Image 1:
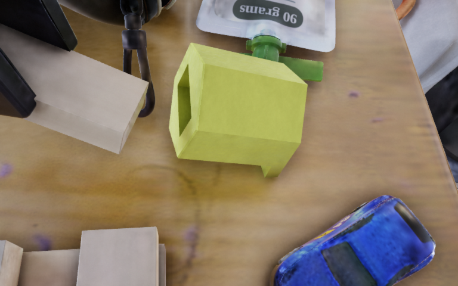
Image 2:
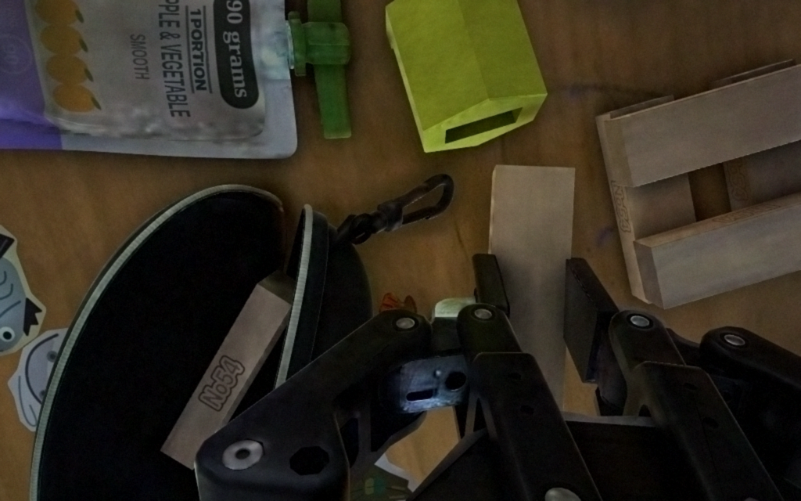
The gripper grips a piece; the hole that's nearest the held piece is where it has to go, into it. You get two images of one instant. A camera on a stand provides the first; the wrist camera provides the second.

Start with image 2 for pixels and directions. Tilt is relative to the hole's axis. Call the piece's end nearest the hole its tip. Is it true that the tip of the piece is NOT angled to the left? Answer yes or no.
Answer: yes
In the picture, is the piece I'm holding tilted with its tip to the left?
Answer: No
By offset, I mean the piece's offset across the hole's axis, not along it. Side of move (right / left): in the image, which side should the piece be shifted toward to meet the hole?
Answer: Left
